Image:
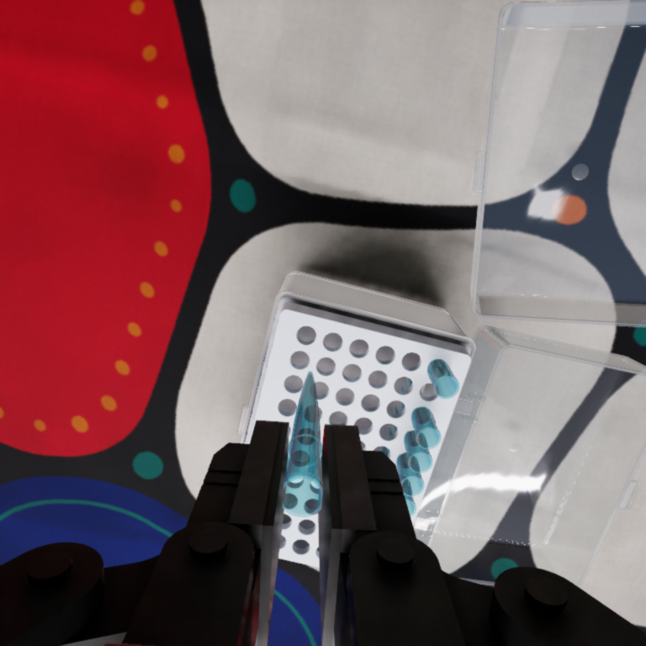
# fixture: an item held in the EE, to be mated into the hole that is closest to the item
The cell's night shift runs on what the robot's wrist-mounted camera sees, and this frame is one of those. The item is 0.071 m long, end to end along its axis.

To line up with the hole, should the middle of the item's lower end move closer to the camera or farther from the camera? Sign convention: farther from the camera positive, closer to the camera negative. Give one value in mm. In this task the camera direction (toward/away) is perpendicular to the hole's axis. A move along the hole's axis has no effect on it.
+1.7
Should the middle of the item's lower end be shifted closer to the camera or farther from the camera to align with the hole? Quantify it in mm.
1.7 mm farther
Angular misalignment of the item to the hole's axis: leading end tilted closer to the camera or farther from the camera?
farther
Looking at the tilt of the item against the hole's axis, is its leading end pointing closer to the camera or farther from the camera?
farther
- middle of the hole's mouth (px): (306, 335)
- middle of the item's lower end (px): (310, 373)
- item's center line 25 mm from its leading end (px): (308, 404)
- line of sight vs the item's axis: 20 degrees
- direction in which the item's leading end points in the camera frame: [0.00, -0.25, 0.97]
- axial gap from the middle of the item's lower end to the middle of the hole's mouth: 42.4 mm
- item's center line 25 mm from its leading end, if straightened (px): (306, 407)
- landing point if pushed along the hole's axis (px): (314, 332)
